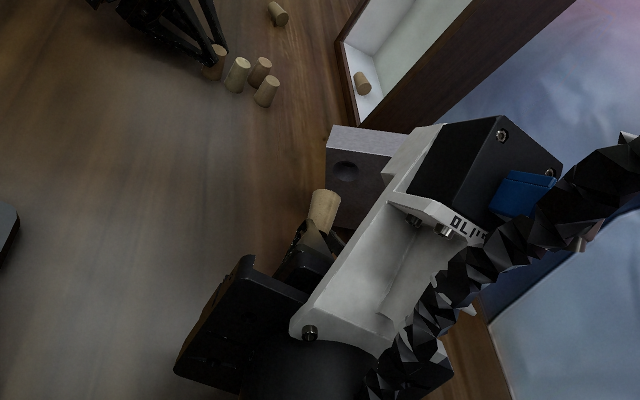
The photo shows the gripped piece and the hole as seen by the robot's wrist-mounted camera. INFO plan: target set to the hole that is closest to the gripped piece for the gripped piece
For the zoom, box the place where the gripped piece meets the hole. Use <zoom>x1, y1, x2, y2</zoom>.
<zoom>270, 120, 390, 240</zoom>
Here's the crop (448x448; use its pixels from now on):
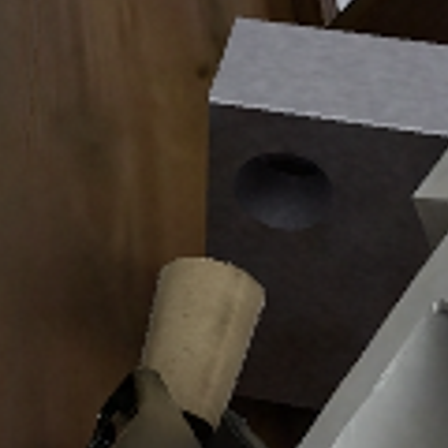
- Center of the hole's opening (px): x=283, y=192
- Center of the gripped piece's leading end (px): x=212, y=287
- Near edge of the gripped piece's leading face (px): x=218, y=259
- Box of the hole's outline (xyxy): [233, 152, 334, 229]
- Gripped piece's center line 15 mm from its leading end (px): x=193, y=353
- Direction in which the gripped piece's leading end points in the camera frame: [0.25, -0.84, 0.48]
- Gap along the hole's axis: 33.7 mm
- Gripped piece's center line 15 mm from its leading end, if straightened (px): x=195, y=344
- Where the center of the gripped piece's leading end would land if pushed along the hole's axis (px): x=245, y=174
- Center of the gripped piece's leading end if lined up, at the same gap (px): x=254, y=306

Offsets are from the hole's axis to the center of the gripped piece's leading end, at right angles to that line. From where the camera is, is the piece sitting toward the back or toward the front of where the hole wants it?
front

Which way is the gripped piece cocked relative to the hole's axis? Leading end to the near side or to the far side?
Near side

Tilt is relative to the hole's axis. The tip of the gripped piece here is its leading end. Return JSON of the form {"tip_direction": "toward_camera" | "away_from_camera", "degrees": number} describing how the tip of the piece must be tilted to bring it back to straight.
{"tip_direction": "away_from_camera", "degrees": 12}
